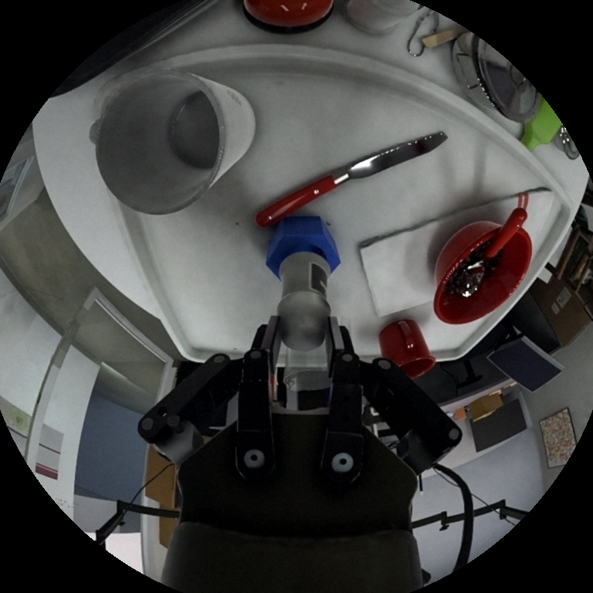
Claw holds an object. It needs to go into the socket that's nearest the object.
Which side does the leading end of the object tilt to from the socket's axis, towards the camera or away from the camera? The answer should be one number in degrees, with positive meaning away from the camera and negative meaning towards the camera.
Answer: 1.5
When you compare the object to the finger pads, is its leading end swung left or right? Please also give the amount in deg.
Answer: 0.1° right
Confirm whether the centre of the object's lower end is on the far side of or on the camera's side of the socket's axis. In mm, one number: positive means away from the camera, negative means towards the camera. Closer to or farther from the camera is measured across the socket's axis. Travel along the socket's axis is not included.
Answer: -4.8
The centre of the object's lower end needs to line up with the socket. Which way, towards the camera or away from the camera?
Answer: away
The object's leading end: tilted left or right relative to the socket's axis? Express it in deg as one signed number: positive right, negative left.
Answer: 3.6
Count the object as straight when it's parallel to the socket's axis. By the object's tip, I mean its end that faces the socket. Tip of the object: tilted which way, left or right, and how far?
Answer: 3.6° to the right
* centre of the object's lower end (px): (304, 272)
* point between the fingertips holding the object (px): (303, 325)
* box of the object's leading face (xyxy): [279, 251, 330, 290]
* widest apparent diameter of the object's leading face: 51 px
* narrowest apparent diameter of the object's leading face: 40 px
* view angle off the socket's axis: 38.1°
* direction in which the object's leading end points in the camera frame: [0.05, -0.71, 0.70]
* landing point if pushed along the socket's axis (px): (303, 259)
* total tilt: 3.9°
